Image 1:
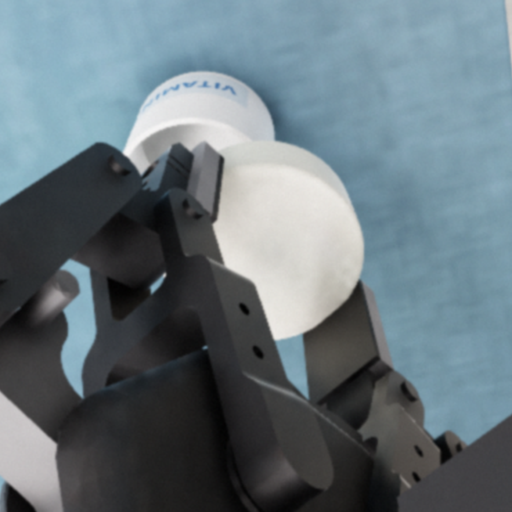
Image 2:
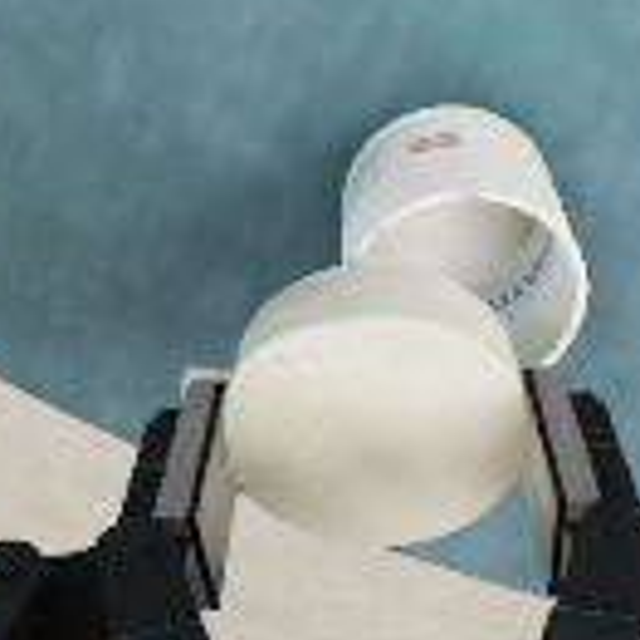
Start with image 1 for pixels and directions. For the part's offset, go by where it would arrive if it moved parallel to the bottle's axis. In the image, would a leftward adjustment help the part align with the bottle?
Yes
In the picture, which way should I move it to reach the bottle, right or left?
left
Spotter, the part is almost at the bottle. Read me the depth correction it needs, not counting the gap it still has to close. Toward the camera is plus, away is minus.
+3.4 mm
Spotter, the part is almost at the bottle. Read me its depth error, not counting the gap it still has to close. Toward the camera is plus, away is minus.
-3.4 mm
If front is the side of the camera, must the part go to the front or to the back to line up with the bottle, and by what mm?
To the front, 3.4 mm.
